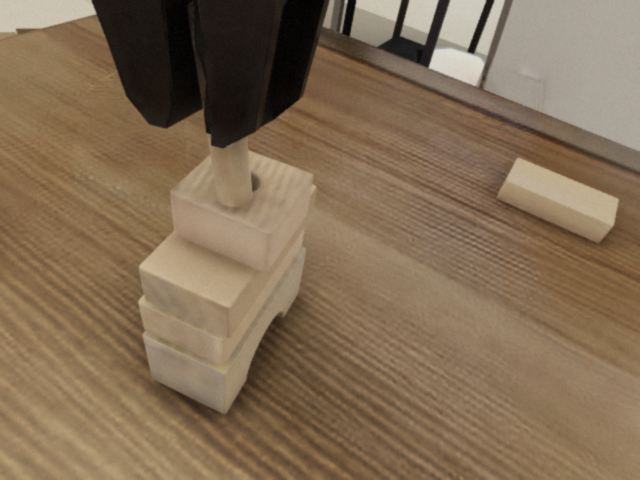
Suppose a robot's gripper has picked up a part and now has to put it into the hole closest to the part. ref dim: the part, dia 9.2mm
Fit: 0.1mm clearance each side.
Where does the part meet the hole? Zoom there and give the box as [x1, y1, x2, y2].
[160, 130, 290, 260]
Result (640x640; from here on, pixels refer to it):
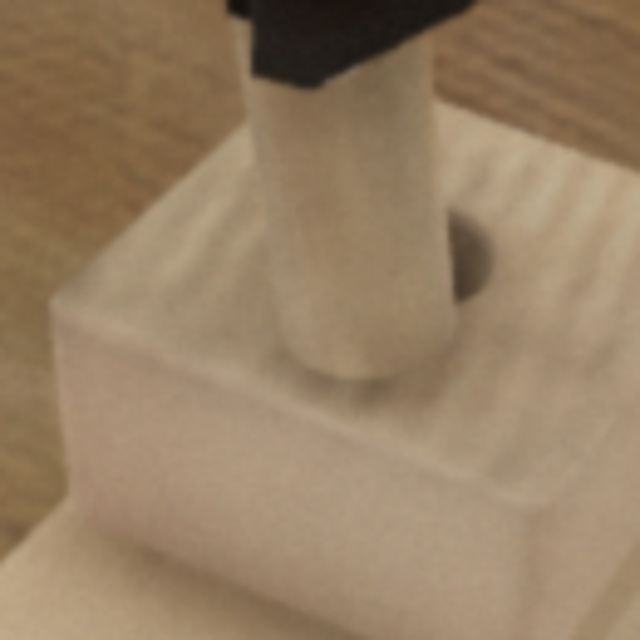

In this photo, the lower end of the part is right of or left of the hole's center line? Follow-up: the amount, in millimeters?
left, 2.0 mm

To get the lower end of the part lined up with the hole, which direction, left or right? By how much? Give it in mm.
right, 2.0 mm

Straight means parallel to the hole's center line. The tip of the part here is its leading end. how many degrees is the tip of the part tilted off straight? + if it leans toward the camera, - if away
+3°

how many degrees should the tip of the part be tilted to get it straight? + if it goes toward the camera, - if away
-3°

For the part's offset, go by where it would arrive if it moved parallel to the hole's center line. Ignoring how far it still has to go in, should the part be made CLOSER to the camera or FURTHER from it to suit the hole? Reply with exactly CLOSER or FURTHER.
FURTHER

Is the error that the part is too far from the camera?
No

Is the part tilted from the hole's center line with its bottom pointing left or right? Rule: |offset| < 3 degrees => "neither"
right

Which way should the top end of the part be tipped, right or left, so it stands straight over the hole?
It should be tipped right.

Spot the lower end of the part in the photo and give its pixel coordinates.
(370, 330)

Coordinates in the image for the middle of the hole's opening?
(409, 250)

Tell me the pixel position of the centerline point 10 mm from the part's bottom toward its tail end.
(350, 173)

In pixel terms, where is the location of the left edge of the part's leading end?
(284, 334)

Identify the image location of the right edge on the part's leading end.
(456, 325)

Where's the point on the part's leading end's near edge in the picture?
(368, 383)

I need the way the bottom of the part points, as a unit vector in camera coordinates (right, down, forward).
[-0.02, 0.73, 0.68]

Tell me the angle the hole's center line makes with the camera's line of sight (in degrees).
52 degrees

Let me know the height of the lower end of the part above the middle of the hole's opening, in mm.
1.2 mm

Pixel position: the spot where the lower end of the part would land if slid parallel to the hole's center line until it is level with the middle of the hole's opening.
(370, 347)

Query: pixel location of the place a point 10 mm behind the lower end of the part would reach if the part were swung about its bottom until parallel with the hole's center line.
(372, 180)

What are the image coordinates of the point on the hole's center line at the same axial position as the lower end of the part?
(410, 233)
